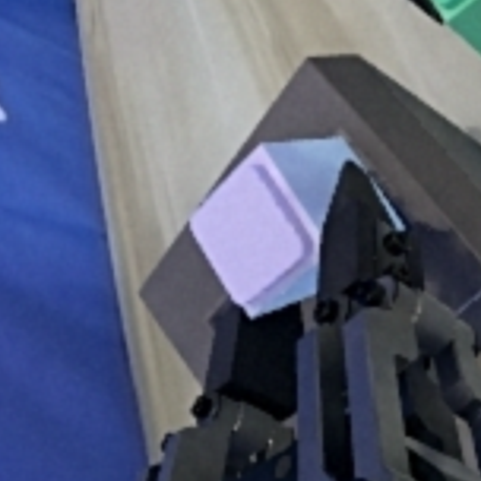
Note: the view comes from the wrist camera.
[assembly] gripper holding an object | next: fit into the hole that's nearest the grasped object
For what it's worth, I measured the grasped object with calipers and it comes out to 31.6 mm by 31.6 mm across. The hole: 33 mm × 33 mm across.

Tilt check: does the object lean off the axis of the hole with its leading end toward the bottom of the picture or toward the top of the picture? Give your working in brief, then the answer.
Leading end at x=336, y=214
30 mm back along its center line: x=274, y=229
If it were straight, that would be at x=270, y=237
The difference has a component of 6.4 px toward the top of the picture
At about 3.94 px/mm, that's 6.4 / 3.94 = 1.6 mm
Its tail end leans asin(1.6 / 30) = 3° that way, so its leading end points toward the bottom of the picture
Final answer: Down
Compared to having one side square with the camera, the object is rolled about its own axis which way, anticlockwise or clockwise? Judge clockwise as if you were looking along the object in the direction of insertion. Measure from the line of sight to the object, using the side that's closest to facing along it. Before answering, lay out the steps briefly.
Across its leading end, its midline runs from x=307, y=170 to x=366, y=259
Square to the camera, that would run from x=323, y=160 to x=349, y=267
So it's rolled about 23° anticlockwise
Final answer: Anticlockwise
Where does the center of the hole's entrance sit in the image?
x=343, y=220
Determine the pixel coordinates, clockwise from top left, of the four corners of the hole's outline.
x=340, y=140, x=414, y=228, x=346, y=296, x=281, y=212
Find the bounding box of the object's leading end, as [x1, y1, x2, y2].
[273, 136, 406, 288]
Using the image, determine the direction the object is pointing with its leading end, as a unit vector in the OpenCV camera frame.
[0.61, -0.10, 0.79]
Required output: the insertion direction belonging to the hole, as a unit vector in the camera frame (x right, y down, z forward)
[0.64, -0.17, 0.75]
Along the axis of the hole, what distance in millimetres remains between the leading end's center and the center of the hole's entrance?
3.6 mm
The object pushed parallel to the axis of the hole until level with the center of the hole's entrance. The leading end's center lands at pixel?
x=343, y=211
